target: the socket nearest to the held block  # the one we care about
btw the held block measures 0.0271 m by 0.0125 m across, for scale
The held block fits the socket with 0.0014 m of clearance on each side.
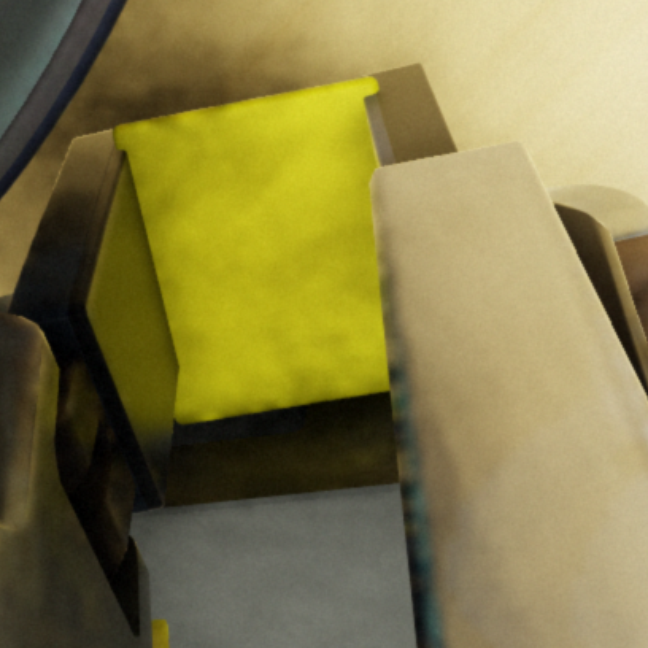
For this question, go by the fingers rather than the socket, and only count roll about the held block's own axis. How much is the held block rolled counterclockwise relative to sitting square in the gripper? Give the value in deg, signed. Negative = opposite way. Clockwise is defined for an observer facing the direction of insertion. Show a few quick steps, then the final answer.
Across its leading end, its midline runs from (183, 410) to (423, 370)
Square in the fingers, that would run from (183, 410) to (423, 371)
So it's rolled about 1° counterclockwise
Answer: 1
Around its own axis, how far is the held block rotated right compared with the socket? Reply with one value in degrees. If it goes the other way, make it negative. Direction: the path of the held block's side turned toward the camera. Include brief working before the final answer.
Across its leading end, its midline runs from (183, 410) to (423, 370)
Matched to the socket, that would run from (186, 406) to (424, 374)
So it's rolled about 7° right
Answer: 7
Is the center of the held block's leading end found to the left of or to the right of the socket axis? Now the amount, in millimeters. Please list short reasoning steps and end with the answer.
Leading end at (302, 391), socket at (184, 411)
Gap along the axis ≈ 2.0 mm
Pushed straight in, it lands at (305, 407)
Its miss has a component of 118.4 px right
Scale that way ≈ 8.78 px/mm
Offset = 118.4 / 8.78 = 13.5 mm
Answer: Right, 13.5 mm
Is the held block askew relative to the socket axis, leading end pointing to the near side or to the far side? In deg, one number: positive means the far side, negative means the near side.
-12
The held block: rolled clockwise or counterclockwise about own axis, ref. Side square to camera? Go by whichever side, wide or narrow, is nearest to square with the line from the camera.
Clockwise
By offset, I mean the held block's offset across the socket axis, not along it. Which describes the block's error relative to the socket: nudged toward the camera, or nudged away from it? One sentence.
It's nudged toward the camera.
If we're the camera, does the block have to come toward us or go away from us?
away from us
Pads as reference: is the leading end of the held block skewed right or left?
Left
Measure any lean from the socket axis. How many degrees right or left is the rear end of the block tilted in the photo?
3° right.
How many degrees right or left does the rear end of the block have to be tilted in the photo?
3° left.
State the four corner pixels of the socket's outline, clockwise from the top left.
(84, 394), (316, 364), (302, 431), (44, 461)
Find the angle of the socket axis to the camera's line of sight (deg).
63°
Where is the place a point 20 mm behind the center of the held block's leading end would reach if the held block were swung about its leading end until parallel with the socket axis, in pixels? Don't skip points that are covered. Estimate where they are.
(263, 222)
